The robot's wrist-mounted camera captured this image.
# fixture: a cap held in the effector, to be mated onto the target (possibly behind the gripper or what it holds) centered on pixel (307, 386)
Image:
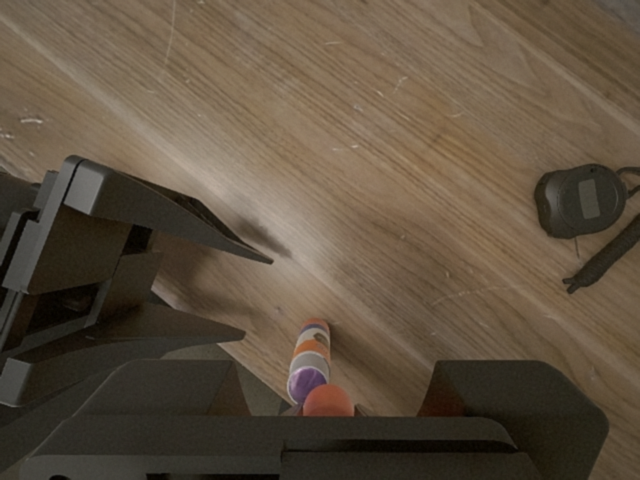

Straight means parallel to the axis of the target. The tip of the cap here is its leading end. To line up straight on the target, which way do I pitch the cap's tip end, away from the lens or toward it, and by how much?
Toward the lens, 7°
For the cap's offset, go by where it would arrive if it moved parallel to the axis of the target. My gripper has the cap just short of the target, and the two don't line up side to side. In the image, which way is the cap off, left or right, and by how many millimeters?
Right, 12.3 mm
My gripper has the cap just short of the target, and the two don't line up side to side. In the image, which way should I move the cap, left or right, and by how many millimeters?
Left, 12.3 mm
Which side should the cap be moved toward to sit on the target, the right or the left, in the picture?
left
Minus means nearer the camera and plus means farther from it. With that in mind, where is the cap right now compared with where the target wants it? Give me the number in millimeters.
+6.4 mm
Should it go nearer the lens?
Yes
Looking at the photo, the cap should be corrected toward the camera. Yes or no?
Yes
